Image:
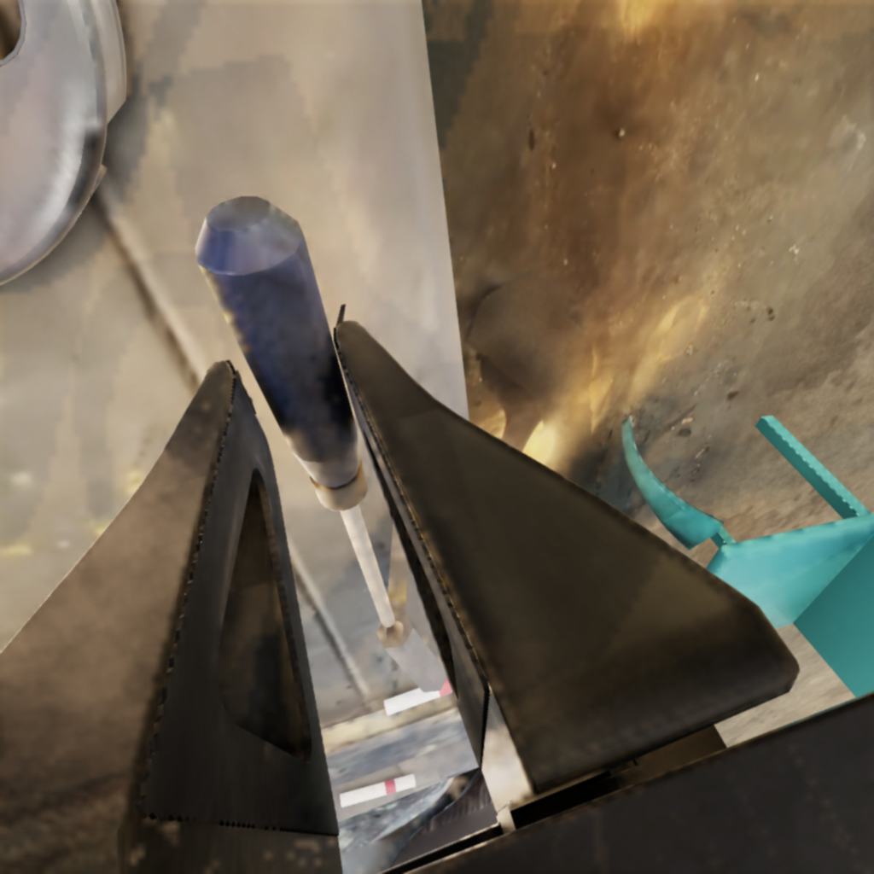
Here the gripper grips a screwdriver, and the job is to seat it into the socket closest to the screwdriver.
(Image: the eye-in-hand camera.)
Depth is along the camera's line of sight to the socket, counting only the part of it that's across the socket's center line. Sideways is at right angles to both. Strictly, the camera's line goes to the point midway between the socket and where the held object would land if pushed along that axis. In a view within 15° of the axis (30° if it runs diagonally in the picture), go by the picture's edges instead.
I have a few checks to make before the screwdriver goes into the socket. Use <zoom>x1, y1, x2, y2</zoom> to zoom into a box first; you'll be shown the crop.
<zoom>330, 580, 450, 700</zoom>
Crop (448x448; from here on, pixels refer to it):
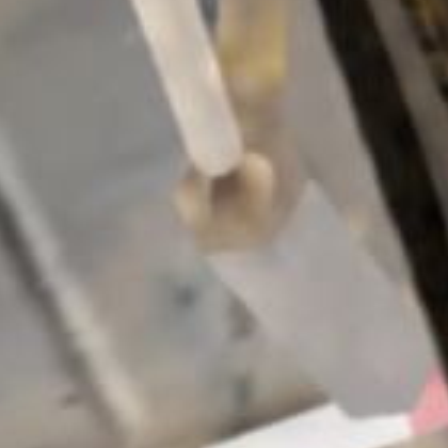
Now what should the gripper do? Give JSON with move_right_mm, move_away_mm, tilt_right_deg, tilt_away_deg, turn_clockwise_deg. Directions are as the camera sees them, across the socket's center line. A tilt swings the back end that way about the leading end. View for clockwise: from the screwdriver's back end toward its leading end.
{"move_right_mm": -0.3, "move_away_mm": 2.7, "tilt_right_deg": -7, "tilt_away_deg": 12, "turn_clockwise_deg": 0}
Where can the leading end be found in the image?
(217, 152)
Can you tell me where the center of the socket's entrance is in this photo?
(241, 188)
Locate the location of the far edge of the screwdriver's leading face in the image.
(202, 133)
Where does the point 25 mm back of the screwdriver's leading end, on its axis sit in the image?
(174, 34)
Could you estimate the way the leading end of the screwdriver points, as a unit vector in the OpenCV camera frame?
[0.06, 0.62, 0.78]
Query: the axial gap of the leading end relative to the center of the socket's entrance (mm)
11.2 mm
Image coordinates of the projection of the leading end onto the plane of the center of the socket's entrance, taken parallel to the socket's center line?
(260, 205)
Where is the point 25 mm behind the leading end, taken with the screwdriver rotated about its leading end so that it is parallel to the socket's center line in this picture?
(105, 14)
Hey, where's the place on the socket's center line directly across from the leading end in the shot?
(197, 134)
